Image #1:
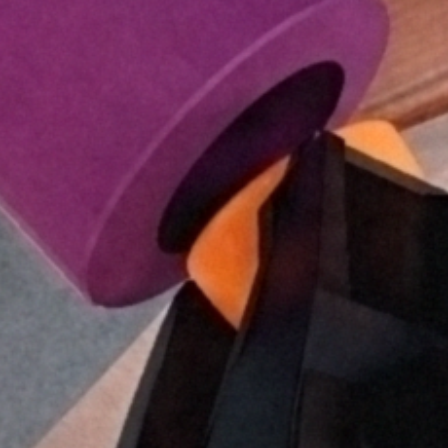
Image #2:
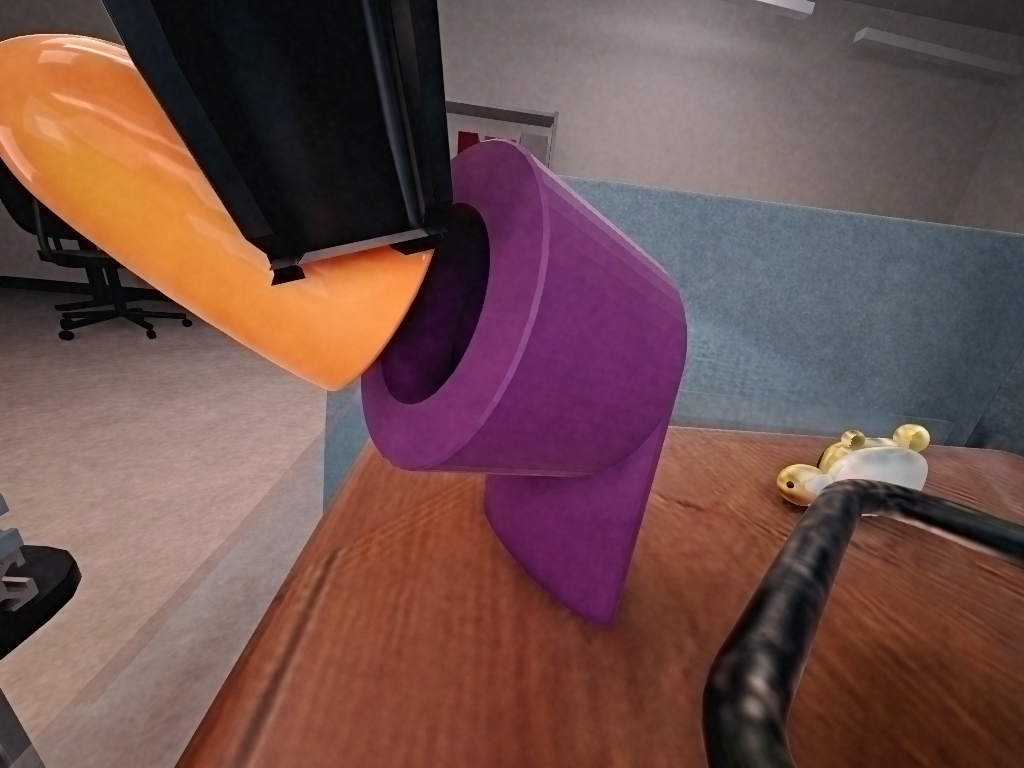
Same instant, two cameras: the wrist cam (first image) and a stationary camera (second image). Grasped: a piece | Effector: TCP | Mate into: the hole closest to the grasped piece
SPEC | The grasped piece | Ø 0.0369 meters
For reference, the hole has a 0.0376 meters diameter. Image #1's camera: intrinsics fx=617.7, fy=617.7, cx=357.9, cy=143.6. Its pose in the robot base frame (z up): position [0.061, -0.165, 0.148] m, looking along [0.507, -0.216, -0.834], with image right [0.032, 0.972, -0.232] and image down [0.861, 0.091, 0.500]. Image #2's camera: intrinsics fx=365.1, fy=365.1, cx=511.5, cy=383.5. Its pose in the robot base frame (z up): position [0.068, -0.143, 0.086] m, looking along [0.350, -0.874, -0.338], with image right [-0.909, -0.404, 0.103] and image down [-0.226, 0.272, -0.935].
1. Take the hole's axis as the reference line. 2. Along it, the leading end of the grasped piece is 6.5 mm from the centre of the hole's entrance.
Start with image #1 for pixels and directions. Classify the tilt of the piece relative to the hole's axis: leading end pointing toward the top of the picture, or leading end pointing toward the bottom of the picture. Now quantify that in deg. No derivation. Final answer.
up, 10°
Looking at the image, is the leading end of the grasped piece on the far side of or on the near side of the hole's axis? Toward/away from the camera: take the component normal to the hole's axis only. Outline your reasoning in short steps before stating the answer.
Image #1: leading end at (290, 193), hole at (258, 160)
Image #2: leading end at (385, 298), hole at (425, 303)
Let g be the gap along the axis, d the offset away from image #1's camera, and s the offset downward in image #1
s ≈ 0.4 mm
In image #1 it looks 6.9 mm out along the axis: 0.95 g + 0.3 d = 6.9
In image #2 it looks 1.6 mm across the axis (down is positive): 0.74 d - 0.68 s = 1.6
Solving: g = 6.5 mm, d = 2.5 mm
=> far side
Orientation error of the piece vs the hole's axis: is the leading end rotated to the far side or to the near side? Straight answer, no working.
far side
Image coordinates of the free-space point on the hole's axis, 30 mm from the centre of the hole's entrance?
(408, 300)
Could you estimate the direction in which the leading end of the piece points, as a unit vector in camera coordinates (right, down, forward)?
[-0.59, -0.75, 0.30]
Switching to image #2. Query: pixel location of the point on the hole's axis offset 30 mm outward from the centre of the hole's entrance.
(221, 227)
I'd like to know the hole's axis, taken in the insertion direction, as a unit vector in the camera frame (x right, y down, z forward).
[0.73, 0.19, 0.65]
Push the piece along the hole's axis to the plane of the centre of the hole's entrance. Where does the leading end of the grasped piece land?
(418, 310)
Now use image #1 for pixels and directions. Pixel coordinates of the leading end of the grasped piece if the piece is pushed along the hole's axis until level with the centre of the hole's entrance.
(260, 165)
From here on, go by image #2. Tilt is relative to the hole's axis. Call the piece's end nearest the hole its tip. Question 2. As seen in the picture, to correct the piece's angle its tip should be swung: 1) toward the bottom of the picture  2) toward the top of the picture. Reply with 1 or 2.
2
